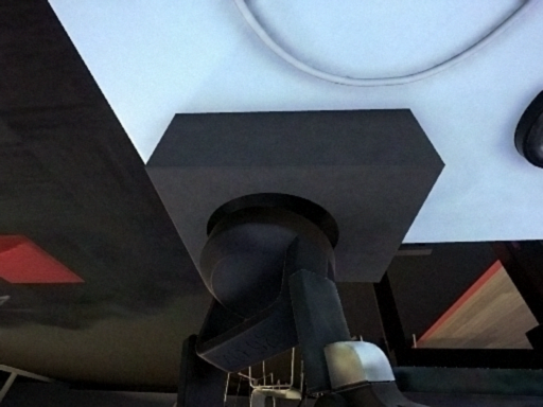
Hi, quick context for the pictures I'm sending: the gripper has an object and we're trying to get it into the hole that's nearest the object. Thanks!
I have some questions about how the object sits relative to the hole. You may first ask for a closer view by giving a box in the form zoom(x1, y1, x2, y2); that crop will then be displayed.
zoom(70, 97, 380, 407)
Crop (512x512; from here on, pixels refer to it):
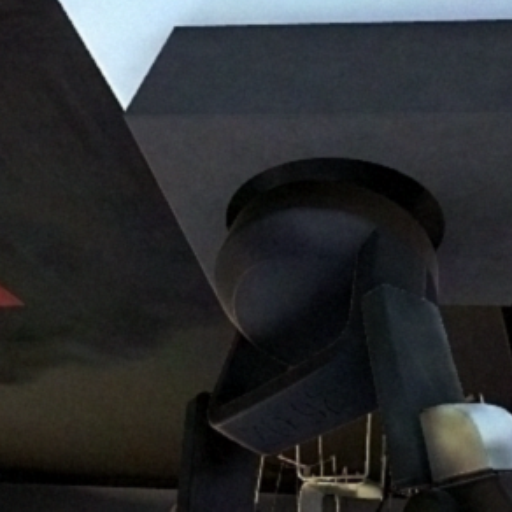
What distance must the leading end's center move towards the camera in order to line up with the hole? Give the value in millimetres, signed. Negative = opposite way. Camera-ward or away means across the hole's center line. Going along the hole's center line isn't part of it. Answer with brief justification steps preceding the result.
Leading end at [330, 266], hole at [334, 233]
Gap along the axis ≈ 10.2 mm
Pushed straight in, it lands at [331, 242]
Its miss has a component of 9.0 px farther from the camera
Scale that way ≈ 1.52 px/mm
Offset = 9.0 / 1.52 = 5.9 mm
Answer: 5.9
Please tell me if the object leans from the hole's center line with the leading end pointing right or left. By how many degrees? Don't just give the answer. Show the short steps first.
Leading end at [330, 266]
50 mm back along its center line: [299, 399]
If it were straight, that would be at [321, 420]
The difference has a component of 22.3 px left
At about 3.62 px/mm, that's 22.3 / 3.62 = 6.2 mm
Its back end leans asin(6.2 / 50) = 7° that way, so its leading end points right
Answer: 7 degrees right
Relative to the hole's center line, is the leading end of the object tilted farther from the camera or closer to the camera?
Farther
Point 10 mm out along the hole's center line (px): [333, 256]
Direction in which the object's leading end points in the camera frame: [0.16, -0.54, 0.83]
